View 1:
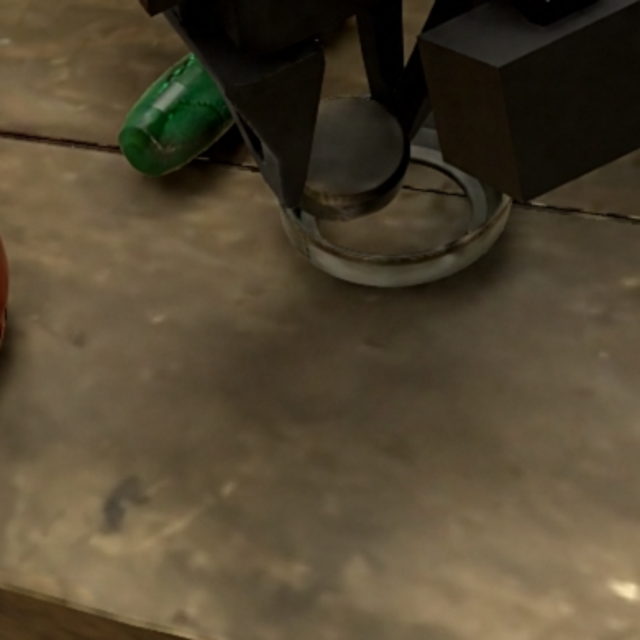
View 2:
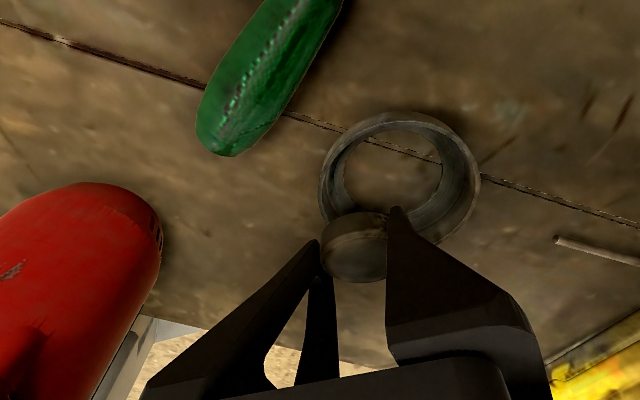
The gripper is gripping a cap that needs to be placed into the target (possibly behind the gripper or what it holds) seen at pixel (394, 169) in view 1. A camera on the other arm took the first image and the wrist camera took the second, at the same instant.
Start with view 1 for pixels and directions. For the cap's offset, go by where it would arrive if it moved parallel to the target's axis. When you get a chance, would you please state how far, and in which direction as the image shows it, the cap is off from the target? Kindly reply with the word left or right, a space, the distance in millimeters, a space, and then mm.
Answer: left 13.2 mm
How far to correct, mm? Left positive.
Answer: -13.2 mm
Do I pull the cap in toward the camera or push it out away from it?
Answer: Push it out away from the camera, 12.0 mm.
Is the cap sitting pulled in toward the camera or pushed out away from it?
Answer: Pulled in toward the camera, 12.0 mm.
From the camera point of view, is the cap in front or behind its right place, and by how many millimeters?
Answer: In front, 12.0 mm
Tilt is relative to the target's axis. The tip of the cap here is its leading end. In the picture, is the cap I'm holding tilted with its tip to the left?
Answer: Yes
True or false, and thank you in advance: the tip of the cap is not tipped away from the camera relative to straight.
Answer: False
